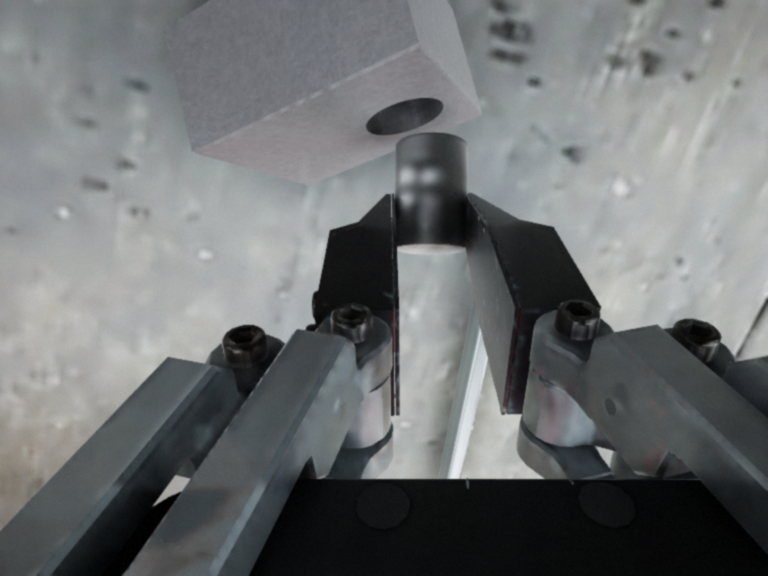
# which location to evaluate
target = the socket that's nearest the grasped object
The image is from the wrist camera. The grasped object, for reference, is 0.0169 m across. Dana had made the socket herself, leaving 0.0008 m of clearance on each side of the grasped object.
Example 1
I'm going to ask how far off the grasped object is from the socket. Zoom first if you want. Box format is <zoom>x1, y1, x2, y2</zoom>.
<zoom>290, 30, 560, 300</zoom>
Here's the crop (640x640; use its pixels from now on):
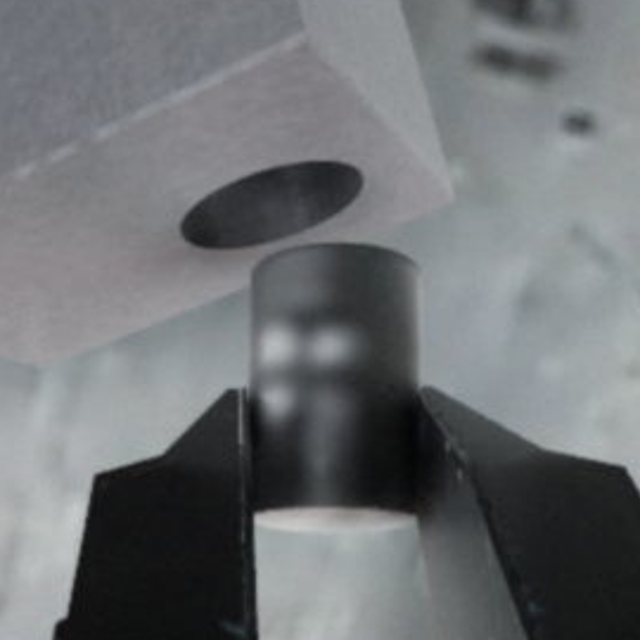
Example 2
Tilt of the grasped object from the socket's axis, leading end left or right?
right
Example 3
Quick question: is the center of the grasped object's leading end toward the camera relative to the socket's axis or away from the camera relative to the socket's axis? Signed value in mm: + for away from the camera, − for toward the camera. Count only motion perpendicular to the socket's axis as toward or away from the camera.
2.2
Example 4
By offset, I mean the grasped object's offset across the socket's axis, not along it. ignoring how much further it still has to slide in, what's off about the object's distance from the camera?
it's too far
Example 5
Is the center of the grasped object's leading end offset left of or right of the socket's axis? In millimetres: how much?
right, 4.4 mm
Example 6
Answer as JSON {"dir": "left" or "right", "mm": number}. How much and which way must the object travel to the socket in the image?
{"dir": "left", "mm": 4.4}
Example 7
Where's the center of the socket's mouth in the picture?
[271, 207]
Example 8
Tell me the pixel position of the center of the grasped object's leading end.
[335, 270]
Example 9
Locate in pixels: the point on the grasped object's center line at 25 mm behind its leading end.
[332, 520]
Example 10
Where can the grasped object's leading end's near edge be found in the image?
[329, 240]
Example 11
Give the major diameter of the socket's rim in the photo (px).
190 px
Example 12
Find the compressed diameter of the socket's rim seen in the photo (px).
71 px
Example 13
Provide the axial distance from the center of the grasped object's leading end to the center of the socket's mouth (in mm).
7.2 mm
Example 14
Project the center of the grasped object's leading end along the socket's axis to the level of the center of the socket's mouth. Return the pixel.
[317, 202]
